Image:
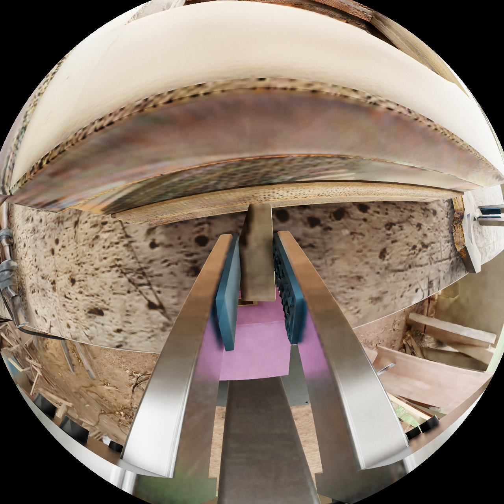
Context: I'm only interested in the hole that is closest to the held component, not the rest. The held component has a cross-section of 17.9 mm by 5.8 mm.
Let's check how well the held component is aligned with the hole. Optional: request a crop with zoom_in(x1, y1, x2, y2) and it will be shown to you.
zoom_in(150, 150, 340, 340)
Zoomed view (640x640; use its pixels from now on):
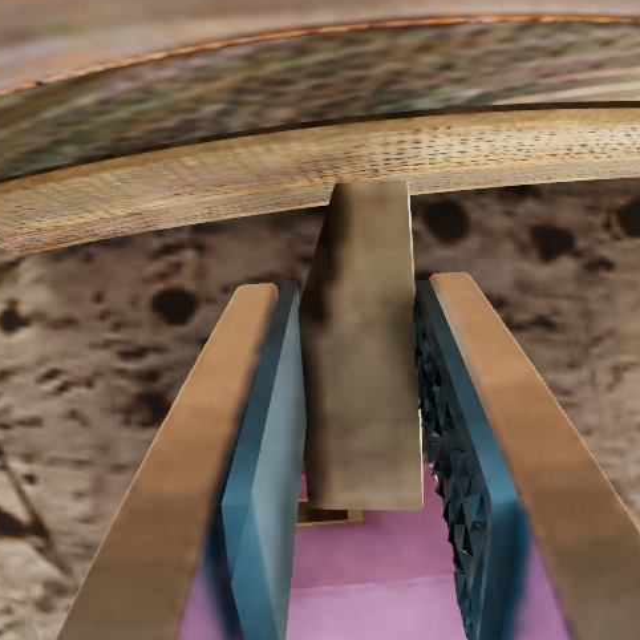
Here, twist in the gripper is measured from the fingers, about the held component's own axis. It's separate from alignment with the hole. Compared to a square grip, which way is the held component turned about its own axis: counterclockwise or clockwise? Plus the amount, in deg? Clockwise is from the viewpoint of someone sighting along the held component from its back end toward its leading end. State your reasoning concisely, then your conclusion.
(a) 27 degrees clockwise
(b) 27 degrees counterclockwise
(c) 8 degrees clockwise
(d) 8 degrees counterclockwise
Across its leading end, its midline runs from (311,500) to (423,501)
Square in the fingers, that would run from (311,504) to (422,497)
So it's rolled about 8° clockwise
Answer: c
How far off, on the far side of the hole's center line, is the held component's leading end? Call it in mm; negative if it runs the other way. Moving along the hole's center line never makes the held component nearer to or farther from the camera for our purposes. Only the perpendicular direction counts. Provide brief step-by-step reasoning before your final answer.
Leading end at (366,501), hole at (291,512)
Gap along the axis ≈ 5.1 mm
Pushed straight in, it lands at (368,528)
Its miss has a component of 22.3 px towards the camera
Scale that way ≈ 2.99 px/mm
Offset = 22.3 / 2.99 = 7.5 mm
Answer: -7.5
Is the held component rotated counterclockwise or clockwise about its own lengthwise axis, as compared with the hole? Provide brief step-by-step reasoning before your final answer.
Across its leading end, its midline runs from (311,500) to (423,501)
Matched to the hole, that would run from (310,506) to (422,496)
So it's rolled about 11° clockwise
Answer: Clockwise
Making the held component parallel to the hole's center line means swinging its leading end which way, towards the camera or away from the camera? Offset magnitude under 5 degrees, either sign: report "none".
none
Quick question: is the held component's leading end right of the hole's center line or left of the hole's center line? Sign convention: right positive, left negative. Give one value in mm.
12.7
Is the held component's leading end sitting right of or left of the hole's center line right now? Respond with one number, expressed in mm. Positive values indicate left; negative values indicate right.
-12.7
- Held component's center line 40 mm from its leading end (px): (351,248)
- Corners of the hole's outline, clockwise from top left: (237,505), (346,498), (349,519), (232,527)
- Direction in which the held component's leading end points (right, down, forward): [0.06, 0.97, 0.24]
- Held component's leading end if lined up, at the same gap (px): (288,487)
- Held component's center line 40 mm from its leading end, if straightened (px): (351,248)
